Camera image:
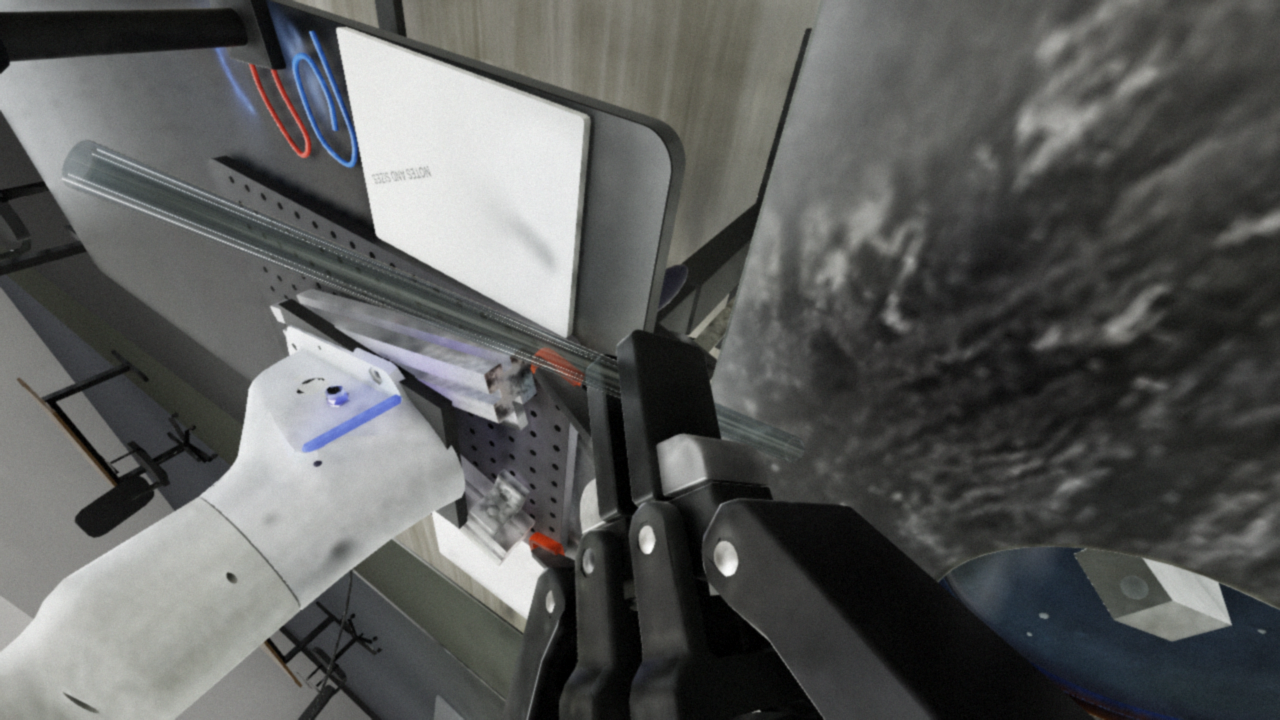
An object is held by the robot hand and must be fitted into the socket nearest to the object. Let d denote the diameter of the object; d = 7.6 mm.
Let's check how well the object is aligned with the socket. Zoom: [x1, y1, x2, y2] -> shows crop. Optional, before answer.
[610, 50, 1280, 720]
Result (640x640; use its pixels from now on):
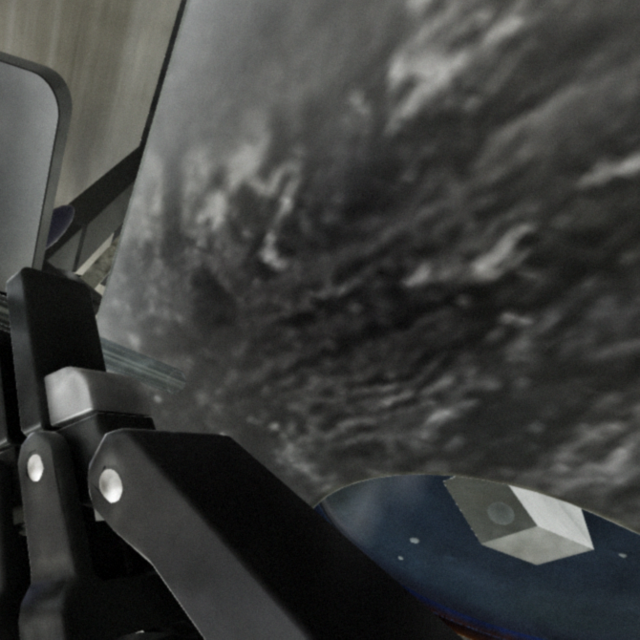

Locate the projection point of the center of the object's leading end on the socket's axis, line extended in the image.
(177,379)

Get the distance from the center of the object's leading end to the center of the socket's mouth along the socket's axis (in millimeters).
166.0

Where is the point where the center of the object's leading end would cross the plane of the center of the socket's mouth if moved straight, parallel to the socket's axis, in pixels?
(499,515)

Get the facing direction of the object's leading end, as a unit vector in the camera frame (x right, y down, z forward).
[0.82, 0.35, 0.44]

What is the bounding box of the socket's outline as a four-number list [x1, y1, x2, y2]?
[487, 502, 514, 524]

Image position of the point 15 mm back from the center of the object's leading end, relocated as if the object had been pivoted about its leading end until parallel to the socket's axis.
(134,365)

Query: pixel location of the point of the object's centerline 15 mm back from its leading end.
(138,367)

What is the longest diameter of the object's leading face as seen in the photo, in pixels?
26

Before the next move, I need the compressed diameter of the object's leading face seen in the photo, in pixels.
20

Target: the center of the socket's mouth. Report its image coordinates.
(500,513)

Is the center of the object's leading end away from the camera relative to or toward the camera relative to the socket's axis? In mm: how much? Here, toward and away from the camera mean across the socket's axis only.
0.2 mm away

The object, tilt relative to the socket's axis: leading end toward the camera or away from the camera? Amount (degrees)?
7 deg away

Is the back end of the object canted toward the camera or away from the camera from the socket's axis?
toward

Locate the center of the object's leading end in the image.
(176,382)

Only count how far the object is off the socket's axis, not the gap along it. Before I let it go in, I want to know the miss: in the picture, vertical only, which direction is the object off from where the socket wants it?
Down

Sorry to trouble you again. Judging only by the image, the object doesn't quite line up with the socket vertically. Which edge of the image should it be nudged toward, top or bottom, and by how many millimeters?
Top, 0.8 mm
